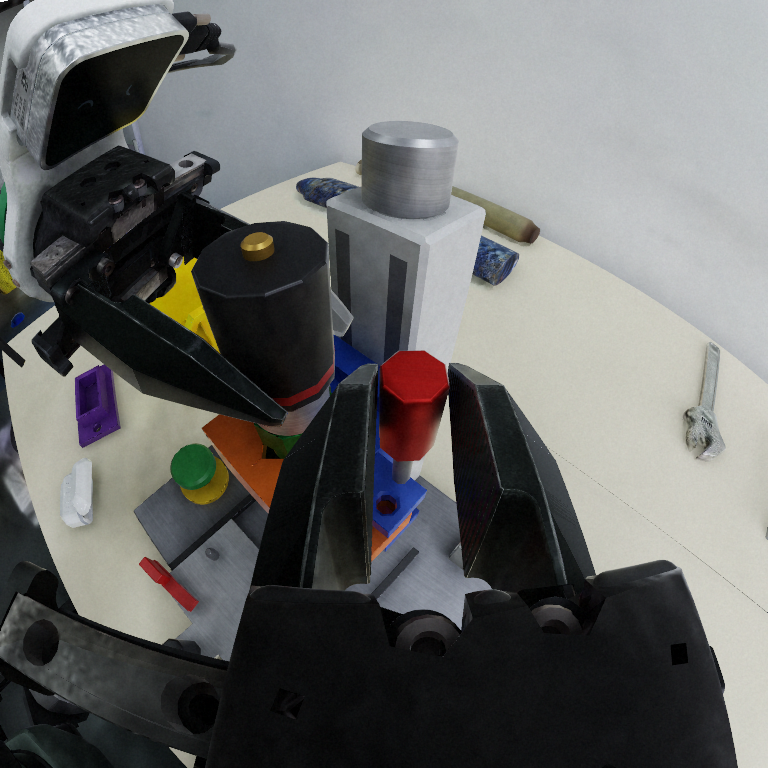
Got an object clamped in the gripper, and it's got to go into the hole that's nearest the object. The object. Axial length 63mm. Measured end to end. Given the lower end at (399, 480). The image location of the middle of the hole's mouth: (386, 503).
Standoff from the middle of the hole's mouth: 4.5 mm
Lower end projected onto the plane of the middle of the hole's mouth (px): (399, 485)
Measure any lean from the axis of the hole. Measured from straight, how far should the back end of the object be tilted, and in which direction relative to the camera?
3°, away from the camera
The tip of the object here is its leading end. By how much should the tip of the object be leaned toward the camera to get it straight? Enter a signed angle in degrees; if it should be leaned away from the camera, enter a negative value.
3°
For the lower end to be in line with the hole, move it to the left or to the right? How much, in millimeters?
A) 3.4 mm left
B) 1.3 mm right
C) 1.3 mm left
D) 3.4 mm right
A
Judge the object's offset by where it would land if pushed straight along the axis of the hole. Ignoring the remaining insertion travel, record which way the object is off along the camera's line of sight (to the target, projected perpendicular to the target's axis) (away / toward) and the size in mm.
Away, 7.7 mm
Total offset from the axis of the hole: 8.4 mm
